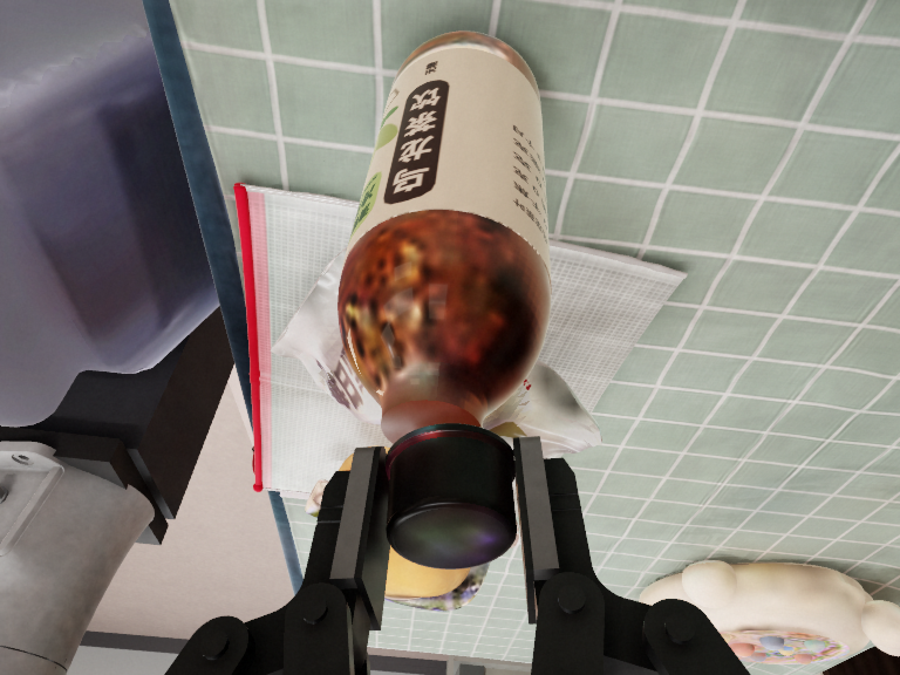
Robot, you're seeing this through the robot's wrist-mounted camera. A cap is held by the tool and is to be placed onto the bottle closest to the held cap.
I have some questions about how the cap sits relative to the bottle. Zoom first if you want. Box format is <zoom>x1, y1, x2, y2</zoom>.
<zoom>310, 300, 590, 580</zoom>
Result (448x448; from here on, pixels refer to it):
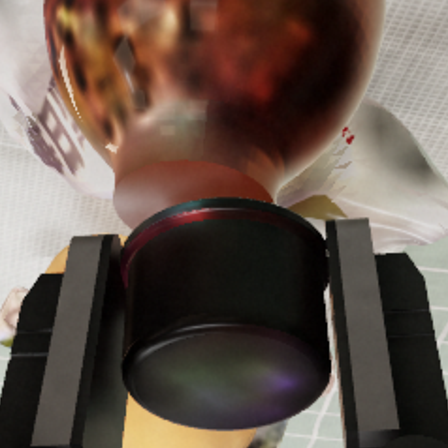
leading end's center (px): (225, 264)
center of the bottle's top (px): (193, 208)
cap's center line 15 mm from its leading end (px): (226, 347)
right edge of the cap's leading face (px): (330, 267)
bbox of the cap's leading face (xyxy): [118, 195, 330, 323]
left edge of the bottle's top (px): (111, 200)
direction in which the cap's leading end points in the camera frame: [-0.01, -0.67, 0.74]
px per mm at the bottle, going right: 6.2
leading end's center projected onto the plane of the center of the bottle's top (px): (228, 223)
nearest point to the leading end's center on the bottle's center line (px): (189, 248)

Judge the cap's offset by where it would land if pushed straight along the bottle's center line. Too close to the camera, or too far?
Too far.

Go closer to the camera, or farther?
Closer.

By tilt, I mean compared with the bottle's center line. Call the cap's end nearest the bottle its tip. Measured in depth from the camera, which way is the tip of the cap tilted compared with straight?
Away from the camera

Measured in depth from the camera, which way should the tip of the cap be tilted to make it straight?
Toward the camera

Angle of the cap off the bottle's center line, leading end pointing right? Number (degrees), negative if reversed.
-4
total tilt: 8°
